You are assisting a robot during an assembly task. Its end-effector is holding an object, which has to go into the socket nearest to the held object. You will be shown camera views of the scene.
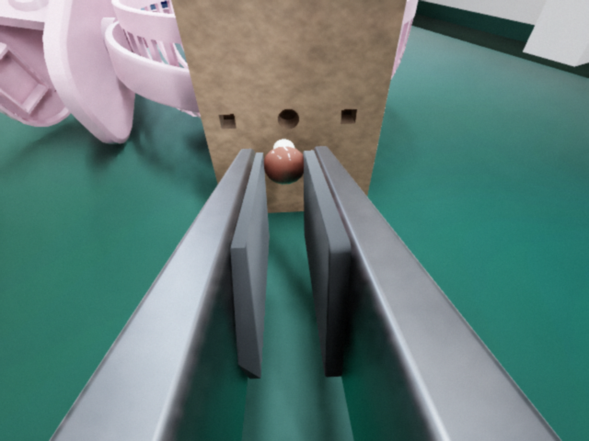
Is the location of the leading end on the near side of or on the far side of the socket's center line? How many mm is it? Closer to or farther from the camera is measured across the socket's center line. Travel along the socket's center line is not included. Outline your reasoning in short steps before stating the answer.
Leading end at (284, 148), socket at (288, 119)
Gap along the axis ≈ 19.6 mm
Pushed straight in, it lands at (282, 119)
Its miss has a component of 0.1 px to the far side
Scale that way ≈ 2.62 px/mm
Offset = 0.1 / 2.62 = 0.0 mm
=> 0.0 mm
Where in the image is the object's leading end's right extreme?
(294, 148)
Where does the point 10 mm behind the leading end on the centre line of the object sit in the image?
(284, 167)
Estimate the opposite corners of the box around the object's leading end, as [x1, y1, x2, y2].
[273, 139, 294, 158]
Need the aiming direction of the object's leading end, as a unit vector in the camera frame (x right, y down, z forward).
[-0.05, -0.70, 0.71]
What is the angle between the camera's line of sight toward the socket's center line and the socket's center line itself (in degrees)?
26
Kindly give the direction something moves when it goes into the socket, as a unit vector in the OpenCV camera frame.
[-0.05, -0.71, 0.71]
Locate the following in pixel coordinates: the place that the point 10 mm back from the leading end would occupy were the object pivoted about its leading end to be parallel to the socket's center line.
(284, 167)
